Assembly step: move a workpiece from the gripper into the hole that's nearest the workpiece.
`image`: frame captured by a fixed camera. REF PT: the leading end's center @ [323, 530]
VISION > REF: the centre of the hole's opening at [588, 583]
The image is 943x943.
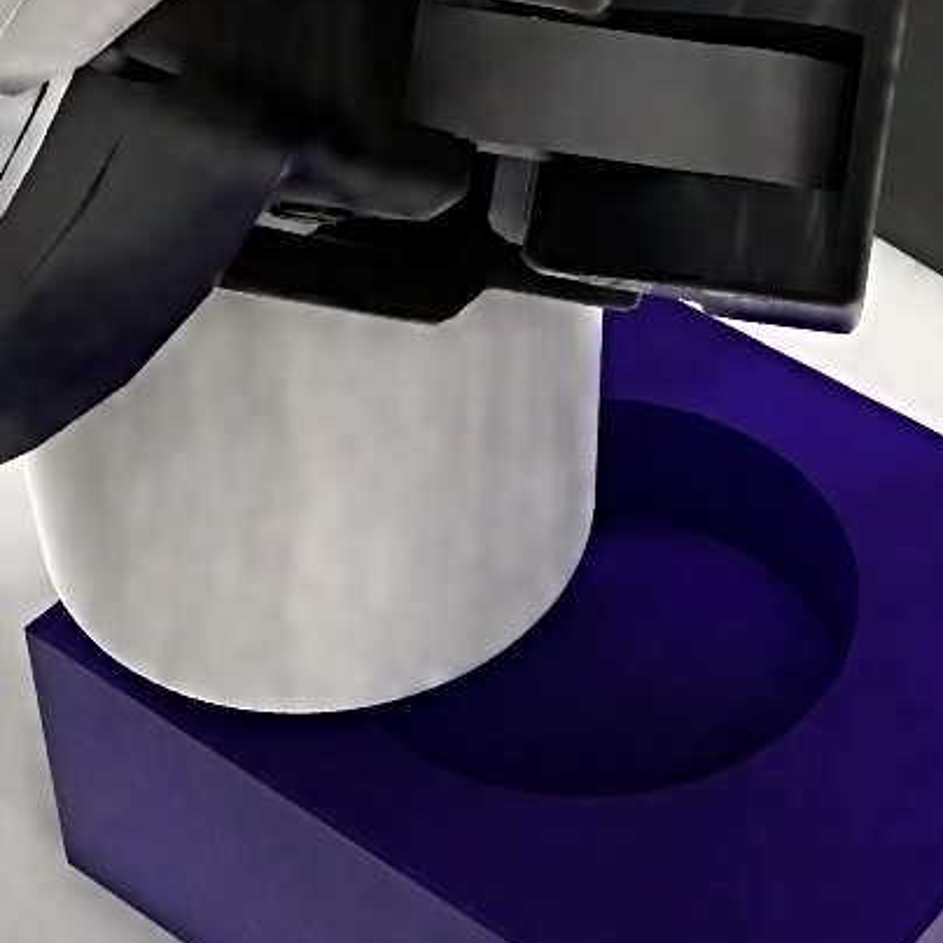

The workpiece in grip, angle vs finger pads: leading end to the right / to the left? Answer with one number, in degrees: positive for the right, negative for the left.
0
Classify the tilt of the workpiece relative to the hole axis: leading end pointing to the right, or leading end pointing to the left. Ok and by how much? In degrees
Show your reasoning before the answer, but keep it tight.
Leading end at [323, 530]
30 mm back along its center line: [305, 333]
If it were straight, that would be at [308, 338]
The difference has a component of 3.1 px to the left
At about 9.19 px/mm, that's 3.1 / 9.19 = 0.3 mm
Its rear end leans asin(0.3 / 30) = 1° that way, so its leading end points to the right
So: Right, 1°
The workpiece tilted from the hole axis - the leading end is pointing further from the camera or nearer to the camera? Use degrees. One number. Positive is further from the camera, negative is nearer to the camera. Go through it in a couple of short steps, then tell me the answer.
If it were straight, the workpiece would be seen about 45° from end-on
It's seen about 46° from end-on
Its rear end leans 46 - 45 = 1° further from the camera, so its leading end points nearer to the camera
So: -1
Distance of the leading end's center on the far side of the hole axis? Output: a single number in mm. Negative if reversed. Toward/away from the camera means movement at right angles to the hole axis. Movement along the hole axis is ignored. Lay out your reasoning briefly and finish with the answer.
Leading end at [323, 530], hole at [588, 583]
Gap along the axis ≈ 12.8 mm
Pushed straight in, it lands at [330, 606]
Its miss has a component of 9.9 px nearer to the camera
Scale that way ≈ 6.09 px/mm
Offset = 9.9 / 6.09 = 1.6 mm
So: -1.6
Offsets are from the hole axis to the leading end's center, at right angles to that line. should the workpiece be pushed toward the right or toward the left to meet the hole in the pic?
toward the right
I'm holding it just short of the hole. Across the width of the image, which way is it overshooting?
To the left.
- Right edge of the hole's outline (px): [858, 570]
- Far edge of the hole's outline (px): [573, 398]
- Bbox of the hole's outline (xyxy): [315, 399, 859, 795]
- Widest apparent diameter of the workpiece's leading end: 518 px
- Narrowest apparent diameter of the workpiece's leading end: 353 px
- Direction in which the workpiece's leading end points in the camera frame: [-0.02, 0.77, 0.64]
